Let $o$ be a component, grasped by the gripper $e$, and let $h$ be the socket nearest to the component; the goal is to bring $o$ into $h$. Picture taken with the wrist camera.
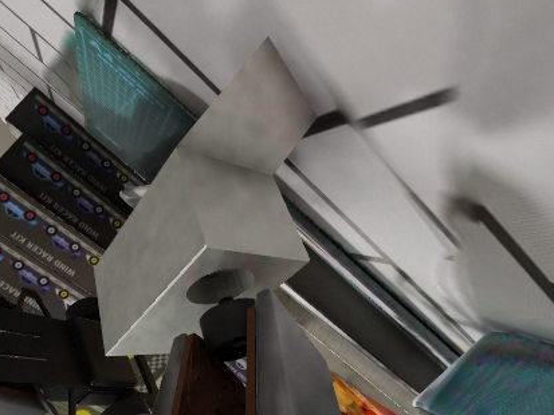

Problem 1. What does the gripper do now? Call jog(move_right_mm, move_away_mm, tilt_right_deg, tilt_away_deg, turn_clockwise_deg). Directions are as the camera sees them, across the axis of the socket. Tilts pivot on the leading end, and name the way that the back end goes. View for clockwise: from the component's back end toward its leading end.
jog(-0.3, -2.6, 0, 1, 0)
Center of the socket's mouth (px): (220, 287)
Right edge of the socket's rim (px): (254, 277)
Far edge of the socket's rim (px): (224, 301)
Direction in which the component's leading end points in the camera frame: [-0.29, -0.80, 0.53]
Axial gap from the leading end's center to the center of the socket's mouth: 2.7 mm
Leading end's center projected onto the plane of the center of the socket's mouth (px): (223, 291)
